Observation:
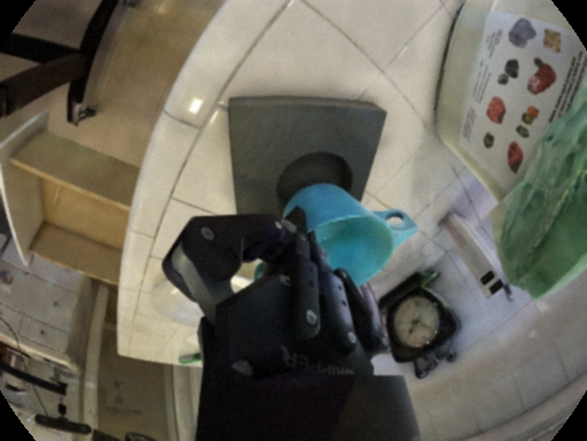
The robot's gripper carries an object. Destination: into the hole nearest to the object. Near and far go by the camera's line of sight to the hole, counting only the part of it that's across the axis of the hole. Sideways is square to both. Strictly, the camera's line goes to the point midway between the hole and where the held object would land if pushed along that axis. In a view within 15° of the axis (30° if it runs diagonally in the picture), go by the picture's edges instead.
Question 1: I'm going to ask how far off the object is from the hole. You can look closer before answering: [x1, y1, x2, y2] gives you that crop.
[200, 80, 410, 290]
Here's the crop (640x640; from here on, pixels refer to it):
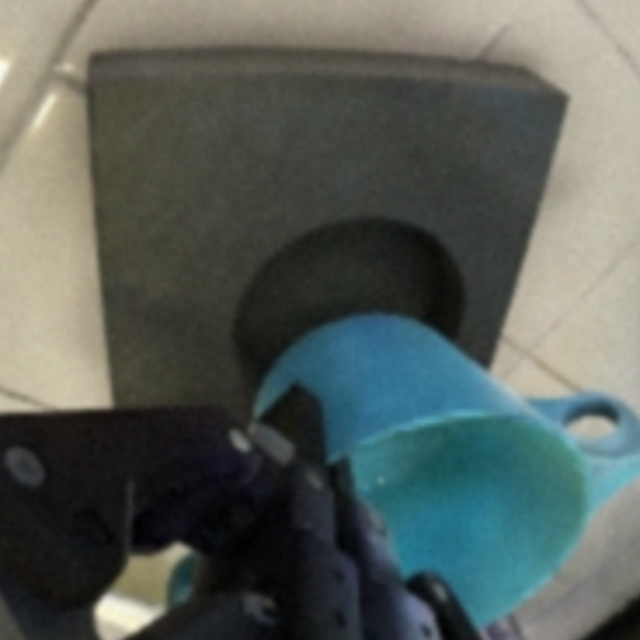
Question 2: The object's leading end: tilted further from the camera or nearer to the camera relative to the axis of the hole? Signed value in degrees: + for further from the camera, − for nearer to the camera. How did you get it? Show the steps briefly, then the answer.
If it were straight, the object would be seen about 46° from end-on
It's seen about 43° from end-on
Its rear end leans 46 - 43 = 3° nearer to the camera, so its leading end points further from the camera
So: 3
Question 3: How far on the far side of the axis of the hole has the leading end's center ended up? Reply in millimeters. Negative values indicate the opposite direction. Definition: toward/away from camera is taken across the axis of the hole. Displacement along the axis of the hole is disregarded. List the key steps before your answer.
Leading end at [358, 400], hole at [352, 326]
Gap along the axis ≈ 14.4 mm
Pushed straight in, it lands at [346, 372]
Its miss has a component of 38.6 px further from the camera
Scale that way ≈ 2.28 px/mm
Offset = 38.6 / 2.28 = 16.9 mm
So: 16.9
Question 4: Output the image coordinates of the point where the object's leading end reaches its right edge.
[453, 358]
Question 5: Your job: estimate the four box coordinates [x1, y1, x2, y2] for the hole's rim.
[231, 217, 465, 416]
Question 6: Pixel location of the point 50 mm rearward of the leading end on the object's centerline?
[405, 517]
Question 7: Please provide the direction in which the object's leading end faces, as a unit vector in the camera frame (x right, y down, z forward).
[-0.19, -0.65, 0.73]
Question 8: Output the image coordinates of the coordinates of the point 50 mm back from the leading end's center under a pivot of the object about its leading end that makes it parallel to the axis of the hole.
[409, 523]
